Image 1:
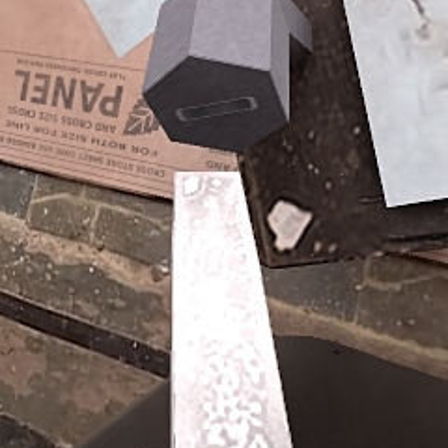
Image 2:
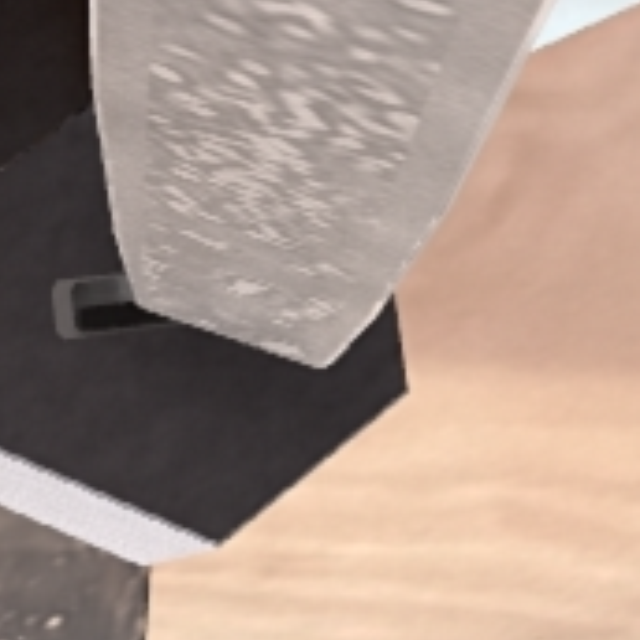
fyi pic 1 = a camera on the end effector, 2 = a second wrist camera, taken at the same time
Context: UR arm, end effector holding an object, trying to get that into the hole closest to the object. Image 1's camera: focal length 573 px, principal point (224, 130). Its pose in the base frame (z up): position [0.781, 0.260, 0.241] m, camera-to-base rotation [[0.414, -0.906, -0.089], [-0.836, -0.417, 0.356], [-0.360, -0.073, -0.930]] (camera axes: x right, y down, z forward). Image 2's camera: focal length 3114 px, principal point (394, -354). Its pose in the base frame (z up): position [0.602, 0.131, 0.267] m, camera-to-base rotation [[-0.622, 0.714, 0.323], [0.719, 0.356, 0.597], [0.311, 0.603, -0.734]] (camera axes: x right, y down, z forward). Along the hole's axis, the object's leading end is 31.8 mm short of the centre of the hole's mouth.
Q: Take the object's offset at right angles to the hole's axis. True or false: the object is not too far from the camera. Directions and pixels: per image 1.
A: True

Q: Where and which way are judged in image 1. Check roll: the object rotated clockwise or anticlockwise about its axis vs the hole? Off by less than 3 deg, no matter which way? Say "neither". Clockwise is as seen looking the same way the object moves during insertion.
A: Clockwise

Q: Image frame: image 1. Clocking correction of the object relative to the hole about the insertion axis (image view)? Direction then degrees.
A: CCW 27 deg

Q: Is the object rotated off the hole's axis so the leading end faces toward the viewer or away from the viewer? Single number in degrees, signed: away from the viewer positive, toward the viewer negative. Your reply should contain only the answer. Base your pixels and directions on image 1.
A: -1

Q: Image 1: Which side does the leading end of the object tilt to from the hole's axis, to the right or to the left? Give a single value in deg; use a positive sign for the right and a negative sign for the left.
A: -10
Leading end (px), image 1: (207, 174)
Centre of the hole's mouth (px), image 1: (216, 109)
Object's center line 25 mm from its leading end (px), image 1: (214, 251)
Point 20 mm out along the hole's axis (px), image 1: (211, 156)
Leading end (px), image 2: (234, 322)
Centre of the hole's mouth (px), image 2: (187, 294)
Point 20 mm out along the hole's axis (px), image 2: (223, 270)
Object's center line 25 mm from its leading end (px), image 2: (244, 271)
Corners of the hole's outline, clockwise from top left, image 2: (69, 283), (297, 255), (304, 305), (75, 333)
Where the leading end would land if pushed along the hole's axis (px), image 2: (176, 356)
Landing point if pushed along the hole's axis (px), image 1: (215, 96)
